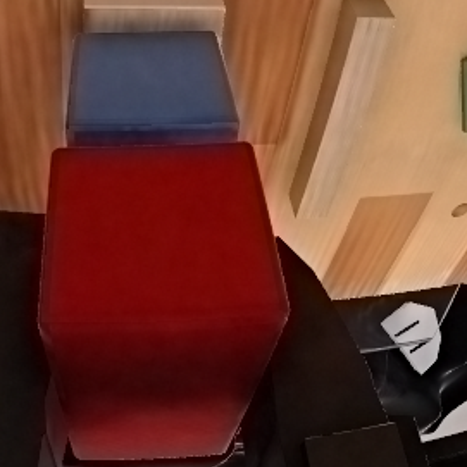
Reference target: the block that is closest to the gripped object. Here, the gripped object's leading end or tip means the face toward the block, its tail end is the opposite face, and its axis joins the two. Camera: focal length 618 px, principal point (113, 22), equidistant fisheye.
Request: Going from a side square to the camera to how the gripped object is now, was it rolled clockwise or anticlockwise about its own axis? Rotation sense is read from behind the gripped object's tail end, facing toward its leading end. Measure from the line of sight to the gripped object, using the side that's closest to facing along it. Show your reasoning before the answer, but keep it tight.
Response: Across its leading end, its midline runs from (65, 258) to (230, 253)
Square to the camera, that would run from (66, 261) to (230, 251)
So it's rolled about 3° clockwise
Answer: Clockwise

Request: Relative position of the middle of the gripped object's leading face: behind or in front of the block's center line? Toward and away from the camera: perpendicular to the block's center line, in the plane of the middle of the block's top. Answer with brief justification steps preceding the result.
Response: Leading end at (148, 257), block at (147, 234)
Gap along the axis ≈ 8.2 mm
Pushed straight on, it lands at (146, 222)
Its miss has a component of 11.7 px toward the viewer
Scale that way ≈ 3.11 px/mm
Offset = 11.7 / 3.11 = 3.8 mm
Answer: In front

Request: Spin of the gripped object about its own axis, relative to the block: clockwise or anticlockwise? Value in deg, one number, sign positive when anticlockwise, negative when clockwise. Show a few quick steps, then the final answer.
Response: Across its leading end, its midline runs from (65, 258) to (230, 253)
Matched to the block, that would run from (65, 258) to (230, 254)
So it's rolled about 1° anticlockwise
Answer: 1

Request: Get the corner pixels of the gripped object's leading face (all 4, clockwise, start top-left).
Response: (50, 142), (253, 136), (213, 329), (76, 333)

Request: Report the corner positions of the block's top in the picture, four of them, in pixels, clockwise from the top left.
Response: (59, 123), (244, 120), (207, 307), (77, 309)

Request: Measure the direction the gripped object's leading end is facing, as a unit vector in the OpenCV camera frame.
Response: [-0.01, -0.56, 0.83]

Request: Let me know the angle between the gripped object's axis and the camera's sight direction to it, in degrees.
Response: 56

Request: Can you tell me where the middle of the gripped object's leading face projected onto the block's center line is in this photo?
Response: (148, 268)
